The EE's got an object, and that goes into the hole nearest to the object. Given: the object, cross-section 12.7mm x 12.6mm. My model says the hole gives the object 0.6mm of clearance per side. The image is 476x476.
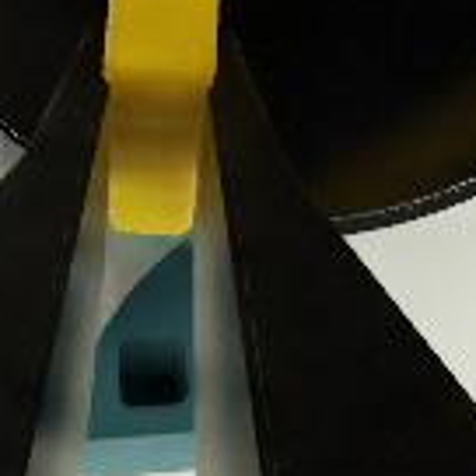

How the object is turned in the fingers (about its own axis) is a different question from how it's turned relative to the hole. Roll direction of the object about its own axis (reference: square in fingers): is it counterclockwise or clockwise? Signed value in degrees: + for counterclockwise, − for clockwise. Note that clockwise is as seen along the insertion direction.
-1.3

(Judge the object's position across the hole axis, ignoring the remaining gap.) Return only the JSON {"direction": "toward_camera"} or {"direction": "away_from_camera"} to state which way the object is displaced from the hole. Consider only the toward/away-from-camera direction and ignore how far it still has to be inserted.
{"direction": "away_from_camera"}

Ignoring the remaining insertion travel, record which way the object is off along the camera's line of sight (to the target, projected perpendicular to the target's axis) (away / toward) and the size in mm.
Away, 1.9 mm
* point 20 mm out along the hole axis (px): [155, 342]
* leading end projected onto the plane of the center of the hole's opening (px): [140, 361]
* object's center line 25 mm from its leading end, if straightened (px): [156, 119]
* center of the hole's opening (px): [152, 371]
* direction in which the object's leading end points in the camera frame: [-0.05, 0.40, 0.92]

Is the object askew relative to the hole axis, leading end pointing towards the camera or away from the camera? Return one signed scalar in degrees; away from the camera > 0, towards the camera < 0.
2.8
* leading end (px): [150, 200]

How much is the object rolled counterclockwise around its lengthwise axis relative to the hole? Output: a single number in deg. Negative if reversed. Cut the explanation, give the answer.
-8.4
